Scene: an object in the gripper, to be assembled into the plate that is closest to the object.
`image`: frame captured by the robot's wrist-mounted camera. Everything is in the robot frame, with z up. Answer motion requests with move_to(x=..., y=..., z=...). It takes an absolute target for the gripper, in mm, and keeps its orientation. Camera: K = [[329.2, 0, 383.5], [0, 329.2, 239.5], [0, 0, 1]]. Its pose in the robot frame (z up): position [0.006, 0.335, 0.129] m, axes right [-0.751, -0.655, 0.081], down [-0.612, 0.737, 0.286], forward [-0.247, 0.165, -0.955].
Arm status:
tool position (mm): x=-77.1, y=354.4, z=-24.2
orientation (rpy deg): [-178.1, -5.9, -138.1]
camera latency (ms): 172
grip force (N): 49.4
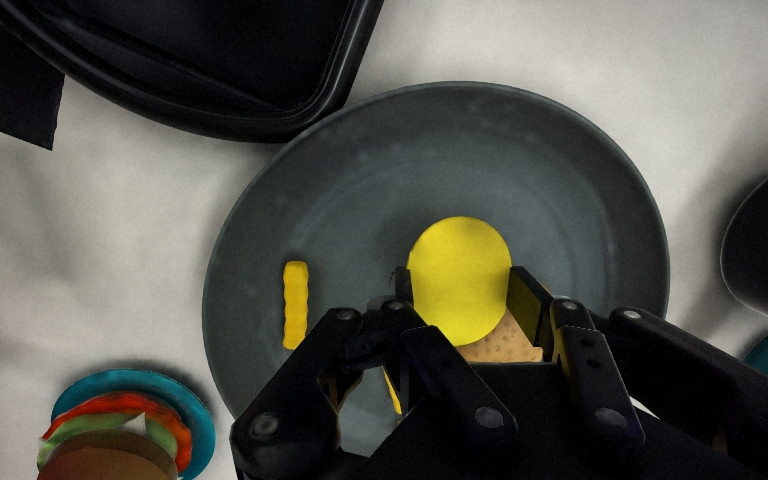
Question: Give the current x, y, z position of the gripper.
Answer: x=-77.1, y=354.4, z=-24.2
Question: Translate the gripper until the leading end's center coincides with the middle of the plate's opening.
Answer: move_to(x=-95.2, y=380.6, z=-26.1)
